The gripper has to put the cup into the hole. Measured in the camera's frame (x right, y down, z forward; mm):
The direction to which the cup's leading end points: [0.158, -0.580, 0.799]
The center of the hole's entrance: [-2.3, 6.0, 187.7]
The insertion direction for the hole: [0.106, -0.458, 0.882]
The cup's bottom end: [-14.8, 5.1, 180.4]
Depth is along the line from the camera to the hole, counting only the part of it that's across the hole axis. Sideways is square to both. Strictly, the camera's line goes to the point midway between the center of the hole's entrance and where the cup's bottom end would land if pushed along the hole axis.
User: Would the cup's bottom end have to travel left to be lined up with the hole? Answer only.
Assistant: No
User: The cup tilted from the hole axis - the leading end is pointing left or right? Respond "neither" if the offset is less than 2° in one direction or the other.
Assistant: neither
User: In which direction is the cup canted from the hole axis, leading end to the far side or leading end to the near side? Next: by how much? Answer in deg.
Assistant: 9° to the near side
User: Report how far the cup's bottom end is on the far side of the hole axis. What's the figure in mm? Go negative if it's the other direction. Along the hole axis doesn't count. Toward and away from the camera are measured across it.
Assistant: -0.8
